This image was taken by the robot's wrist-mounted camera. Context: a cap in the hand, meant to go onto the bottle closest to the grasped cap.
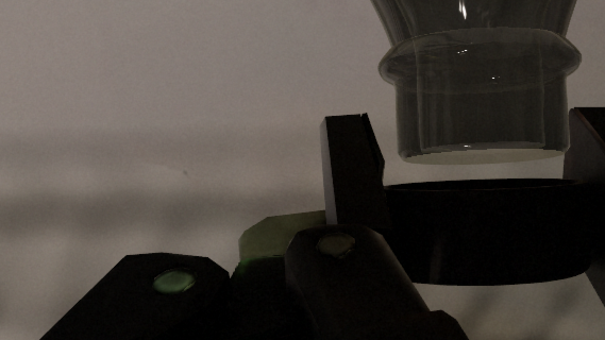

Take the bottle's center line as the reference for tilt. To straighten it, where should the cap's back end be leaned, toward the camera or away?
It should be leaned toward the camera.
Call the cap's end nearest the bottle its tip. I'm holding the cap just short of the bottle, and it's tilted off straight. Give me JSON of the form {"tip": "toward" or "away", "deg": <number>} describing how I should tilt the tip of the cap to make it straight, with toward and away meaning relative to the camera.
{"tip": "away", "deg": 7}
